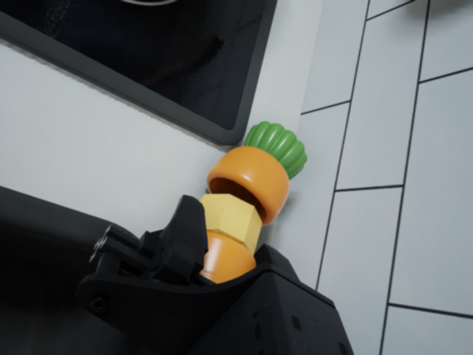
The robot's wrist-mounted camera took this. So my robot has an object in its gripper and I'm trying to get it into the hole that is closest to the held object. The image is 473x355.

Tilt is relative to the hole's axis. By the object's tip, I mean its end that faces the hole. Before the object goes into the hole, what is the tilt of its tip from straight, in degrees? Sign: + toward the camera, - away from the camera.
-9°
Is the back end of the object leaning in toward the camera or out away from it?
toward
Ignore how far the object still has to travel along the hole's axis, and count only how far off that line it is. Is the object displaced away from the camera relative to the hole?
Yes
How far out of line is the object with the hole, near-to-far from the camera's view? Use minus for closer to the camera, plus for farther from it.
+4.2 mm
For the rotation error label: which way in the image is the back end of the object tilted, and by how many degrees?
Right, 16°
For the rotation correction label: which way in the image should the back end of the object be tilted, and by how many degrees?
Left, 16°
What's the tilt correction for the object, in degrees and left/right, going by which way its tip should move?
16° right
